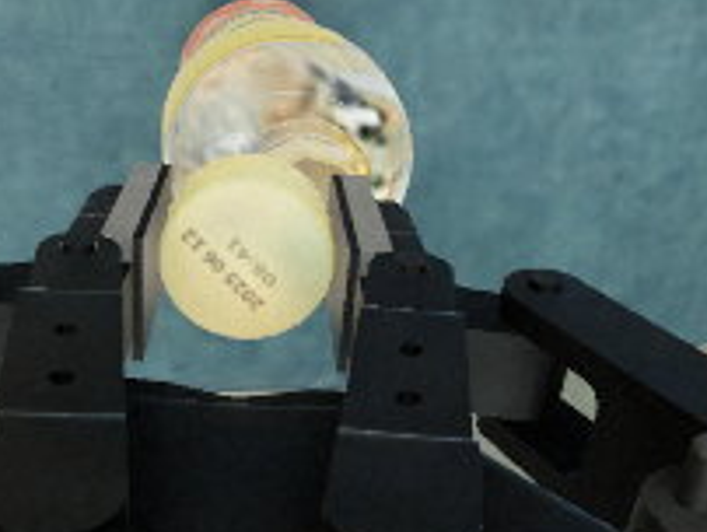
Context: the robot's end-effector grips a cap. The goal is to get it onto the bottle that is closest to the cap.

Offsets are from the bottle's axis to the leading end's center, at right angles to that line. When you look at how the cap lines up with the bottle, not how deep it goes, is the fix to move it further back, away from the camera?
Yes

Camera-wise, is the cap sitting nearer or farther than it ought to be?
nearer

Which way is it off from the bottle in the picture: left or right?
Left

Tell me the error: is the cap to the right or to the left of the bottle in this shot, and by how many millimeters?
To the left, 13 millimeters

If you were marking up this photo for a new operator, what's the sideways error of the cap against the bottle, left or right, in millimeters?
Left, 13 mm
